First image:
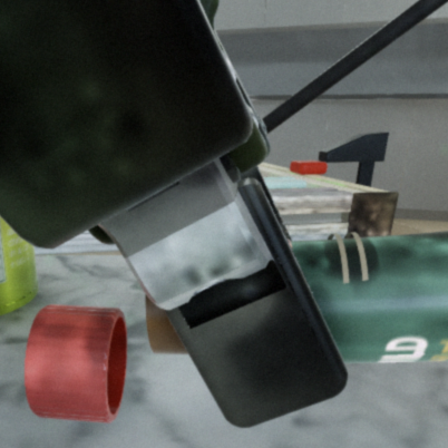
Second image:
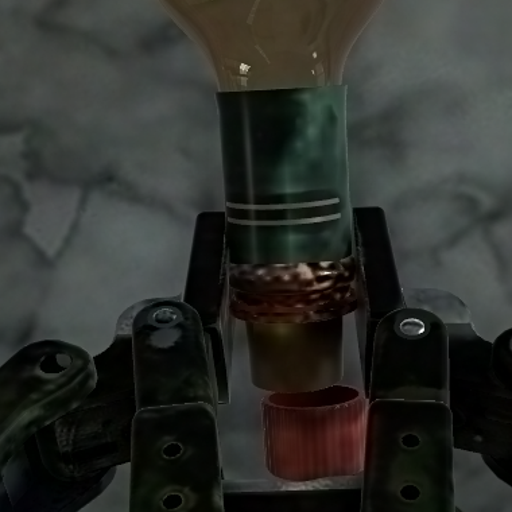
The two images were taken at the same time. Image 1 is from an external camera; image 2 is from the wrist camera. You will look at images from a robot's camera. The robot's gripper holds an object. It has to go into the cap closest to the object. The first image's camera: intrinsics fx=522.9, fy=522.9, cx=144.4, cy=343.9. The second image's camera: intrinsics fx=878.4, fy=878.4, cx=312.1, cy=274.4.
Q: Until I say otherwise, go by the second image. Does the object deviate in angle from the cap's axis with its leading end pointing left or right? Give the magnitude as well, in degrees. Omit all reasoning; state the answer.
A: 0°

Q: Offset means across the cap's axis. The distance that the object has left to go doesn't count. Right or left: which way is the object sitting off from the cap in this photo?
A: left

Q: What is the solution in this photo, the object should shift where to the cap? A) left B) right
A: B

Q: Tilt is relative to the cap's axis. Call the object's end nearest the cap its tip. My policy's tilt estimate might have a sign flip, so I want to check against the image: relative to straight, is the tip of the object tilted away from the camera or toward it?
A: The tip is tilted away from the camera.

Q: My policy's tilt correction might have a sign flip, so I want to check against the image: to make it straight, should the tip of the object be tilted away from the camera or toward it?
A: The tip should be tilted toward the camera.

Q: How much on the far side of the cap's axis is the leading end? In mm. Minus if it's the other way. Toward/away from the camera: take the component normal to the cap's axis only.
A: -12

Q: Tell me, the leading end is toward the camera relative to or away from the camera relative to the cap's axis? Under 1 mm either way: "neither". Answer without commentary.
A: toward
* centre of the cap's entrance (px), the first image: (117, 365)
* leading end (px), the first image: (153, 306)
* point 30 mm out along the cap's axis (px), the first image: (265, 375)
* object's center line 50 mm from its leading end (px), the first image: (423, 296)
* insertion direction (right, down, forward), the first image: [-0.99, -0.06, 0.14]
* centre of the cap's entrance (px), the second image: (313, 396)
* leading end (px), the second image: (297, 378)
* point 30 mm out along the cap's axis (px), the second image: (305, 261)
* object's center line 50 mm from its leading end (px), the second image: (283, 134)
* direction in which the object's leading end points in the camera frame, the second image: [0.05, 0.98, 0.21]
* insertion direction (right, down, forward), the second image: [0.06, 0.99, 0.11]
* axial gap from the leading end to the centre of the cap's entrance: 7 mm
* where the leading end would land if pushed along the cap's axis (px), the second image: (299, 411)
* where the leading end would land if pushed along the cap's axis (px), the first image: (118, 305)

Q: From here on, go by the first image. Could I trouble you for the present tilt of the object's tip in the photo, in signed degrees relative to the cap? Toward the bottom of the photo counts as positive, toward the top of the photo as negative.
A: +5°

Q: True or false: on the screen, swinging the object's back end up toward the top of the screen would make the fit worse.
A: True

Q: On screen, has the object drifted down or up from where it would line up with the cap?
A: Up

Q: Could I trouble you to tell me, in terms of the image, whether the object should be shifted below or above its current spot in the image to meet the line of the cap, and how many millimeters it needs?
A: Below, 12 mm
